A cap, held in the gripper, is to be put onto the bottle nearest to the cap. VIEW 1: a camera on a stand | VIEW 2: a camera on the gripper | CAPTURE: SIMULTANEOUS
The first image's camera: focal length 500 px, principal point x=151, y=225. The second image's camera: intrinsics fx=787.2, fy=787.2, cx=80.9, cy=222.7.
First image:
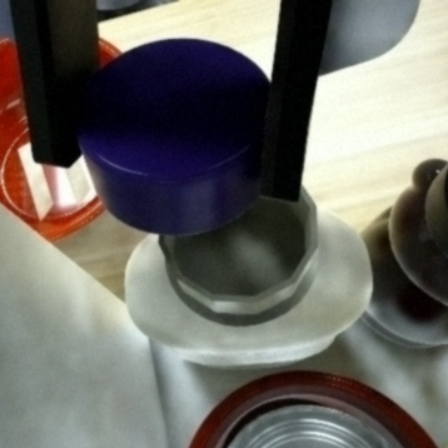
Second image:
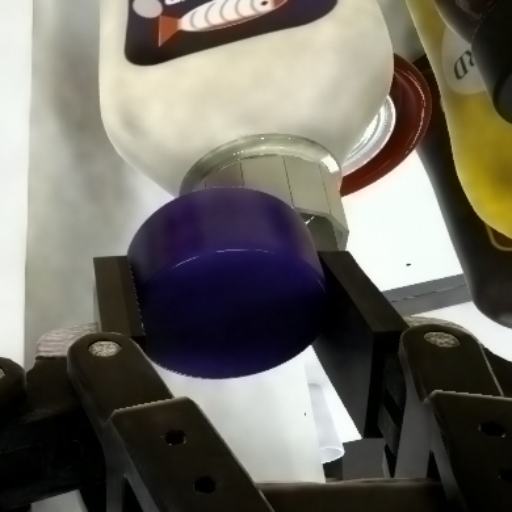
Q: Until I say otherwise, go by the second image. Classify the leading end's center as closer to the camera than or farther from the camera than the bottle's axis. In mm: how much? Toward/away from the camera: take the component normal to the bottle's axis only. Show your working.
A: The second image: leading end at x=216, y=258, bottle at x=269, y=251
The first image: leading end at x=179, y=159, bottle at x=235, y=224
Let g be the gap along the axis, d the offset away from the second image's camera, and s the offset to the right in the second image
s ≈ -11.7 mm
In the second image it looks -0.3 mm out along the axis: 0.87 g + 0.5 d + 0.02 s = -0.3
In the first image it looks 16.2 mm out along the axis: 0.34 g - 0.94 d - 0.05 s = 16.2
Solving: g = 7.8 mm, d = -13.8 mm
Final answer: 13.8 mm closer
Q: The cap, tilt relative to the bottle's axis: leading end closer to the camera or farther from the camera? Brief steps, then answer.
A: If it were straight, the cap would be seen about 60° from end-on
It's seen about 47° from end-on
Its back end leans 60 - 47 = 13° closer to the camera, so its leading end points farther from the camera
Final answer: Farther
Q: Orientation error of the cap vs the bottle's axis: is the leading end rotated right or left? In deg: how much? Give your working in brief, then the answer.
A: Leading end at x=216, y=258
10 mm back along its center line: x=223, y=292
If it were straight, that would be at x=221, y=299
The difference has a component of 3.0 px right
At about 4.87 px/mm, that's 3.0 / 4.87 = 0.6 mm
Its back end leans asin(0.6 / 10) = 3° that way, so its leading end points left
Final answer: 3° left
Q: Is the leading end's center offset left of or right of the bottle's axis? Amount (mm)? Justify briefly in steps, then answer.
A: Leading end at x=216, y=258, bottle at x=269, y=251
Gap along the axis ≈ 7.7 mm
Pushed straight on, it lands at x=212, y=228
Its miss has a component of 52.7 px left
Scale that way ≈ 4.48 px/mm
Offset = 52.7 / 4.48 = 11.8 mm
Final answer: 11.8 mm left
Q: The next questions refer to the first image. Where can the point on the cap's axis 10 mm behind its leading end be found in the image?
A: x=175, y=128
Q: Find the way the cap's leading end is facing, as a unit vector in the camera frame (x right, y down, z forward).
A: [0.13, 0.55, 0.83]
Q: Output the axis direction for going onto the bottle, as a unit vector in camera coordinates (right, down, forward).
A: [0.19, 0.34, 0.92]
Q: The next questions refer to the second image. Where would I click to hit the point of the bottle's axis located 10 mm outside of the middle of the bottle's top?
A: x=276, y=289
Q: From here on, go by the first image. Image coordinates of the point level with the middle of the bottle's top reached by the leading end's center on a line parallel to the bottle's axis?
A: x=183, y=173
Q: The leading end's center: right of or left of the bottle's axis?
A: Left
